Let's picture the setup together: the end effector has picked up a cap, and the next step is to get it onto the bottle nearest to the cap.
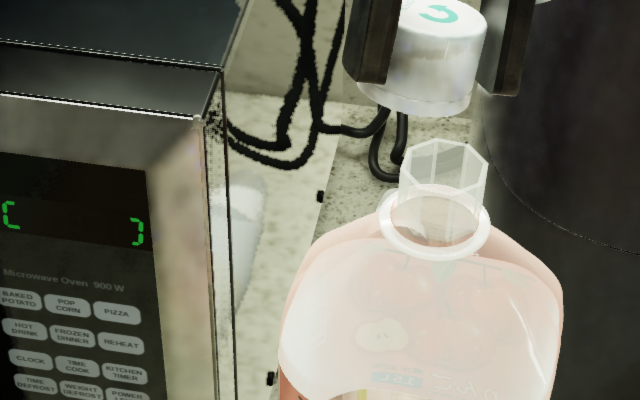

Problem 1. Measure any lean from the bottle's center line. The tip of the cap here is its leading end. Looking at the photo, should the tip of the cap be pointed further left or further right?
It should be pointed further right.

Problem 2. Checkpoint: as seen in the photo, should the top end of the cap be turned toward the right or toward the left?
left

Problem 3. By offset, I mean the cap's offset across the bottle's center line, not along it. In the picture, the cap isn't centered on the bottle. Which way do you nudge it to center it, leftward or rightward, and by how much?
Rightward, 11 mm

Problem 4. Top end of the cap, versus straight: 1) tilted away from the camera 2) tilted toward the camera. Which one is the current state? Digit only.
1

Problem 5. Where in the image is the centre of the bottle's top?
(444, 166)

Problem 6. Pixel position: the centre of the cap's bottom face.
(412, 90)

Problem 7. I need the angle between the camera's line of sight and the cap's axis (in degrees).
65°

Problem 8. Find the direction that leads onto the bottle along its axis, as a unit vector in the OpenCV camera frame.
[-0.02, 0.74, 0.67]

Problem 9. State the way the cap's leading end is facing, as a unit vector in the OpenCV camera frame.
[-0.17, 0.84, 0.52]

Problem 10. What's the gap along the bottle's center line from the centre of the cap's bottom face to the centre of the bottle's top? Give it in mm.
26 mm

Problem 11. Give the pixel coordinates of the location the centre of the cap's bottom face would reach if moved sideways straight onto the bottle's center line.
(453, 92)

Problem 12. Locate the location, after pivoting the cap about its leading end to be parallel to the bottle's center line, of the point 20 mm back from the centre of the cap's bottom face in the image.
(418, 28)

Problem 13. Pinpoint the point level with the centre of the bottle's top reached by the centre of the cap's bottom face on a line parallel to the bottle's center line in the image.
(405, 164)
